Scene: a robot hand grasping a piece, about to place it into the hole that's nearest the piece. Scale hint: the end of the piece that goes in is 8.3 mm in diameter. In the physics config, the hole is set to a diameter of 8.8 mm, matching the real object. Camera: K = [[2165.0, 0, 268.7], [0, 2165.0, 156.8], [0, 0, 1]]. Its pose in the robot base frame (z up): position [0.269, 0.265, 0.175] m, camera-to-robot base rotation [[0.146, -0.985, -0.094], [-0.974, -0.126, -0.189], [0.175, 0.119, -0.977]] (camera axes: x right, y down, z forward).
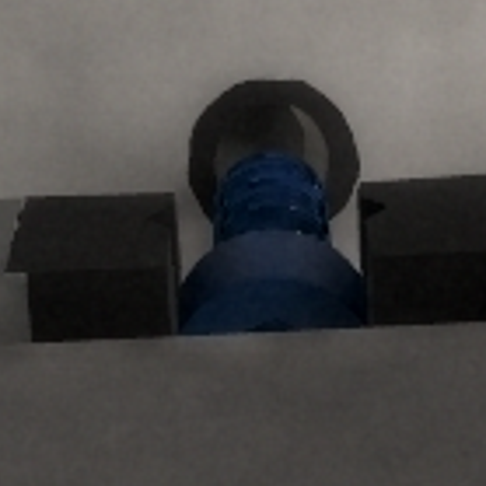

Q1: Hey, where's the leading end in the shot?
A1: [270, 201]
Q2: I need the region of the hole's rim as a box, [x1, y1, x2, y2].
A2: [215, 103, 330, 220]
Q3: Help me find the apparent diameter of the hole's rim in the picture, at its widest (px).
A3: 118 px
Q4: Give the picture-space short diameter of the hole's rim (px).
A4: 114 px
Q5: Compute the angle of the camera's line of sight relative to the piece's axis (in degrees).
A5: 21°
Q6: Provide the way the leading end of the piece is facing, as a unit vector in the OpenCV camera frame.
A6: [0.00, -0.34, 0.94]
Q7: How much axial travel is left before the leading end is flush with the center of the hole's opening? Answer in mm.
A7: Hard to tell when looking along the axis: probably 0 to 17 mm. A side view would settle it.
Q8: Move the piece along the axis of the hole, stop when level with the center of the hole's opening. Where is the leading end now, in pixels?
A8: [261, 195]
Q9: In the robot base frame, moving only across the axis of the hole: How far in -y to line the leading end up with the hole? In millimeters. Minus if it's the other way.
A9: 0
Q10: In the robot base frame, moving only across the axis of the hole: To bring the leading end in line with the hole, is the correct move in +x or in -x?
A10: +x
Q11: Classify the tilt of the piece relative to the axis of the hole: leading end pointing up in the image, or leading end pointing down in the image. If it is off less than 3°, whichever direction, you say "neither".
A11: up
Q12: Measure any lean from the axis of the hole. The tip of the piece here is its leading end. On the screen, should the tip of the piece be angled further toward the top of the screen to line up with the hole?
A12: No
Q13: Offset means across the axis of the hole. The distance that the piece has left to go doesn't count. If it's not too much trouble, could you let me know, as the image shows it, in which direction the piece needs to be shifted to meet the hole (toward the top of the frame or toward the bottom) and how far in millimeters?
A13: Toward the top of the frame, 2 mm
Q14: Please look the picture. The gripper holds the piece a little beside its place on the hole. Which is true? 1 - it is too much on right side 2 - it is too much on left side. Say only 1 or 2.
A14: 2
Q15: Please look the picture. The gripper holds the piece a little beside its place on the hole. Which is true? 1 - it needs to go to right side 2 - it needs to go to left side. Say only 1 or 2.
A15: 1
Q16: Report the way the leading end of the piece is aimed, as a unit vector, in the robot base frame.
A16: [0.25, -0.13, -0.96]
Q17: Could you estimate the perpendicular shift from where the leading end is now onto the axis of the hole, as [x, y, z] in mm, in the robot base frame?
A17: [2.6, -0.5, 0.0]
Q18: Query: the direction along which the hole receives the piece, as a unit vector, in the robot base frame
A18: [0.00, 0.00, -1.00]
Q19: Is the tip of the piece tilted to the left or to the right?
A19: The tip is tilted to the right.
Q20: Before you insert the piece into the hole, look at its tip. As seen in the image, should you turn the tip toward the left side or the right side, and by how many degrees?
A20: The left side, 10 degrees
